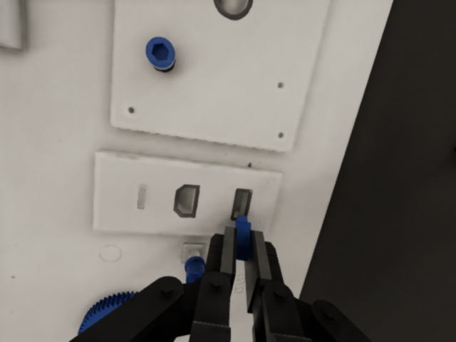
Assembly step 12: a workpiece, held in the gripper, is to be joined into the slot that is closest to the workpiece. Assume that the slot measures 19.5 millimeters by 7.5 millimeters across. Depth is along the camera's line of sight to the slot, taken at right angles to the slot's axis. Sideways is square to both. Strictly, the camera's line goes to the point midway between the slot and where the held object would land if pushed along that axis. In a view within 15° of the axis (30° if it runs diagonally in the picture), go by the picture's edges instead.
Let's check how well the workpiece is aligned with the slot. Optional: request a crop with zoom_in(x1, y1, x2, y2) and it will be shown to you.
zoom_in(180, 170, 290, 280)
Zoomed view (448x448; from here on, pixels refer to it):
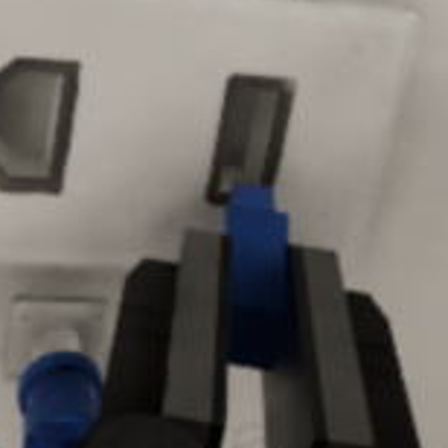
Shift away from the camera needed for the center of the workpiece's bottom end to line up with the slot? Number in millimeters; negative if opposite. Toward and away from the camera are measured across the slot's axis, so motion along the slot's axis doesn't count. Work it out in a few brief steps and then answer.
Leading end at (243, 234), slot at (250, 143)
Gap along the axis ≈ 7.4 mm
Pushed straight in, it lands at (232, 211)
Its miss has a component of 51.5 px away from the camera
Scale that way ≈ 5.13 px/mm
Offset = 51.5 / 5.13 = 10.0 mm
Answer: -10.0
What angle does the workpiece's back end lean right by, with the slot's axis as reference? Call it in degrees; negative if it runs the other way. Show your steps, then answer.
Leading end at (243, 234)
20 mm back along its center line: (246, 309)
If it were straight, that would be at (278, 307)
The difference has a component of 28.7 px left
At about 7.01 px/mm, that's 28.7 / 7.01 = 4.1 mm
Its back end leans asin(4.1 / 20) = 12° that way, so its leading end points right
Answer: -12
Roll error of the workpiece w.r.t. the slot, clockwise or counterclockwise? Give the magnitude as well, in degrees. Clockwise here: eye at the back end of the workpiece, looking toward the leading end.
counterclockwise, 1°
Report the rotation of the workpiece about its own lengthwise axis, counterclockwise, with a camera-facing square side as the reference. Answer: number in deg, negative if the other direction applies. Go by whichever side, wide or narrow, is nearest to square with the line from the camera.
-13
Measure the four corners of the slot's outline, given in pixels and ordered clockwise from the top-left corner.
(239, 87), (282, 91), (260, 196), (218, 193)
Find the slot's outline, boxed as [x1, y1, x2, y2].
[218, 87, 282, 196]
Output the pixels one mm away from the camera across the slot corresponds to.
5.2
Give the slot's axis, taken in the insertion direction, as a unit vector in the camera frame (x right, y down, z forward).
[-0.20, -0.29, 0.94]
